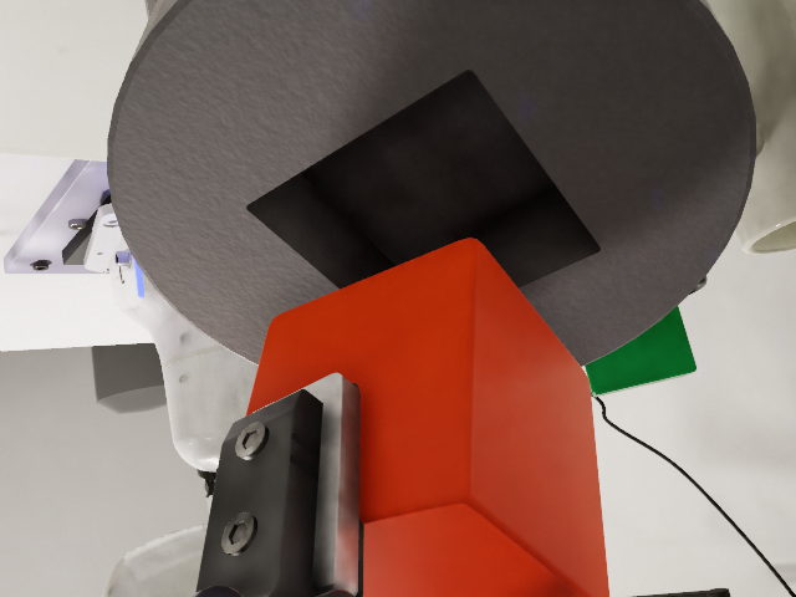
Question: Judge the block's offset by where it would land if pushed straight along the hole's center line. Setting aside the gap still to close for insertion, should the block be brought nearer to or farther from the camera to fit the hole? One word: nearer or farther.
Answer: nearer
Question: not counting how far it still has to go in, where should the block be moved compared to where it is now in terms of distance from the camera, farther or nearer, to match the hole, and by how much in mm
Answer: nearer, 21.9 mm
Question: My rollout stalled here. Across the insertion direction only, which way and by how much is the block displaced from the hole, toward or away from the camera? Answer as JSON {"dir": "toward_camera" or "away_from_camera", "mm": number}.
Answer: {"dir": "away_from_camera", "mm": 21.9}
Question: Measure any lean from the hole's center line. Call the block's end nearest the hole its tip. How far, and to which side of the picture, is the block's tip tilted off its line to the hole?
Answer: 5° to the right
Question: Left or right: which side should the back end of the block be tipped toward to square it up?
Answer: Right
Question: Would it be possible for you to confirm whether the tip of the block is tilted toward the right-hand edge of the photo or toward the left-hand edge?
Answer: It is tilted toward the right-hand edge.
